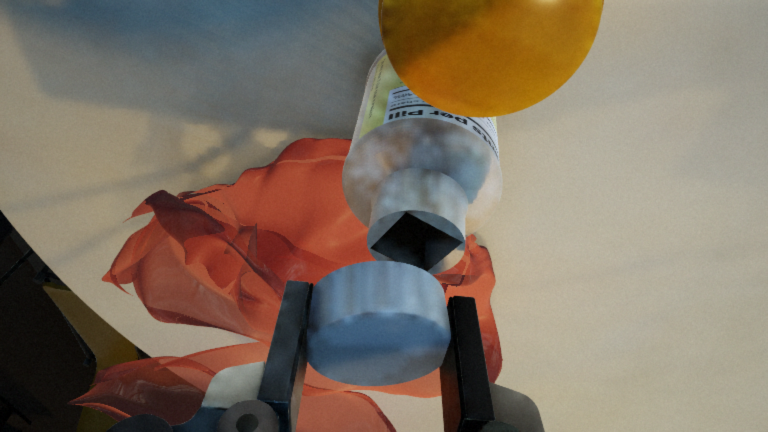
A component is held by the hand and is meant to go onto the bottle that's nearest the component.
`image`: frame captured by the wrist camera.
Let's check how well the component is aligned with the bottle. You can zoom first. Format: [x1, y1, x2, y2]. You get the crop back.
[280, 120, 520, 360]
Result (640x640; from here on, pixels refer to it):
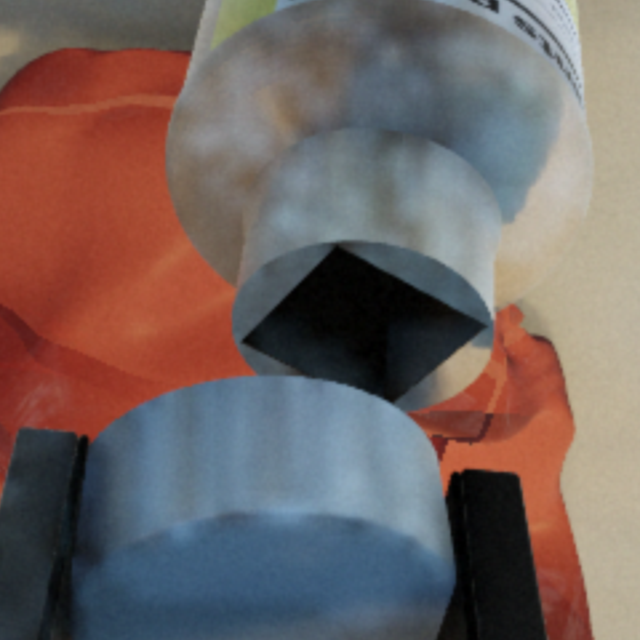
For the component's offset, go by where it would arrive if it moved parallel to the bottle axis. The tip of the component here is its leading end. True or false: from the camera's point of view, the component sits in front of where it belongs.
False
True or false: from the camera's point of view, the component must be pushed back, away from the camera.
False
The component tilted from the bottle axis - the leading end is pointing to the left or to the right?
Left
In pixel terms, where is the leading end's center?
[257, 491]
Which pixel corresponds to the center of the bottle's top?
[361, 334]
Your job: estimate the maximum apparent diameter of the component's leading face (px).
365
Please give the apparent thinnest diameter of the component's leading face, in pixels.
210
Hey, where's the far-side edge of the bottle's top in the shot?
[349, 414]
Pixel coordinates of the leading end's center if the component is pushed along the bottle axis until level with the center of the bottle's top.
[280, 340]
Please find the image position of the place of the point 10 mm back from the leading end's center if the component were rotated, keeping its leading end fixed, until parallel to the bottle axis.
[245, 573]
